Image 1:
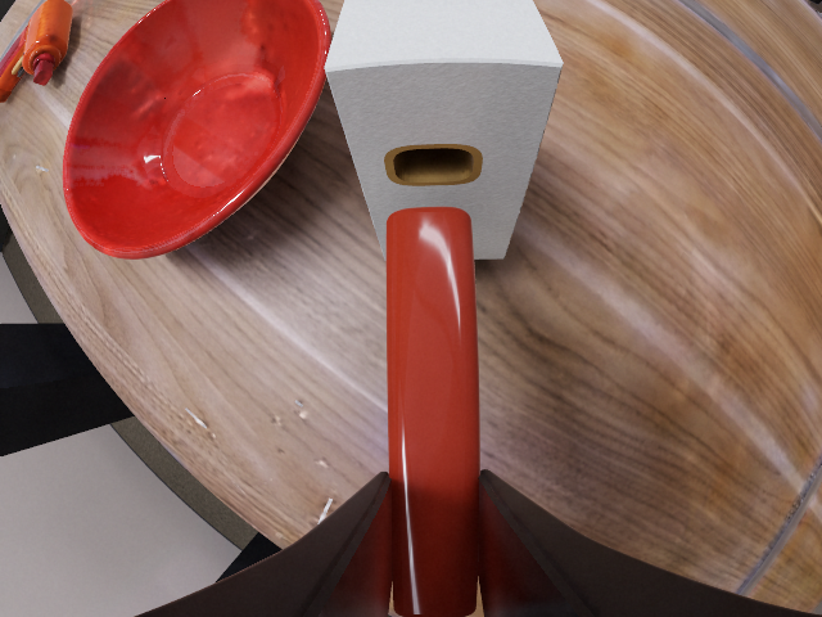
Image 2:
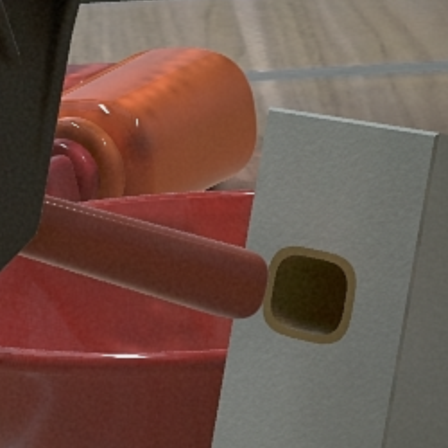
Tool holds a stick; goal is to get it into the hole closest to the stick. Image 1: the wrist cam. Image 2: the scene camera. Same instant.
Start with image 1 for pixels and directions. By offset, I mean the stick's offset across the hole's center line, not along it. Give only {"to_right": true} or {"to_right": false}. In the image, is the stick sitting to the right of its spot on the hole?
{"to_right": false}

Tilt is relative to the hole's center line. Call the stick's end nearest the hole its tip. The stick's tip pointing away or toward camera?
away
